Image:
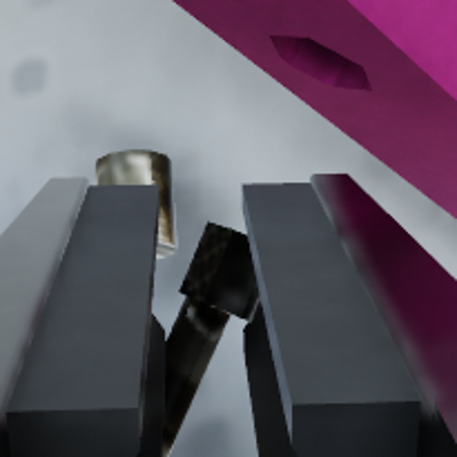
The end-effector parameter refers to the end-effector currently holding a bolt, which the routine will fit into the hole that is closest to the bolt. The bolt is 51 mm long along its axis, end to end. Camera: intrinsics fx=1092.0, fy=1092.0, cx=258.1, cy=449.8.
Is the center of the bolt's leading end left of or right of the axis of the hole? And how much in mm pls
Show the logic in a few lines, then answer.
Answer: Leading end at [245, 237], hole at [321, 63]
Gap along the axis ≈ 20.3 mm
Pushed straight in, it lands at [316, 67]
Its miss has a component of 3.0 px left
Scale that way ≈ 9.13 px/mm
Offset = 3.0 / 9.13 = 0.3 mm
Final answer: Left, 0.3 mm
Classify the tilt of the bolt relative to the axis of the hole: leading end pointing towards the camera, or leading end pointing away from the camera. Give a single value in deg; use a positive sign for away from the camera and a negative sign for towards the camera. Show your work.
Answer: If it were straight, the bolt would be seen about 82° from end-on
It's seen about 85° from end-on
Its rear end leans 85 - 82 = 3° away from the camera, so its leading end points towards the camera
Final answer: -3
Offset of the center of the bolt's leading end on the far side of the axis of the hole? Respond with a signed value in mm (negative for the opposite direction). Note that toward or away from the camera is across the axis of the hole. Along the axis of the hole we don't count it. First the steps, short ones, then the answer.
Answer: Leading end at [245, 237], hole at [321, 63]
Gap along the axis ≈ 20.3 mm
Pushed straight in, it lands at [316, 67]
Its miss has a component of 5.5 px away from the camera
Scale that way ≈ 2.82 px/mm
Offset = 5.5 / 2.82 = 2.0 mm
Final answer: 2.0
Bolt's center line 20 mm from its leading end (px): [174, 401]
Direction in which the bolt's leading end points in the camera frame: [0.40, -0.91, -0.08]
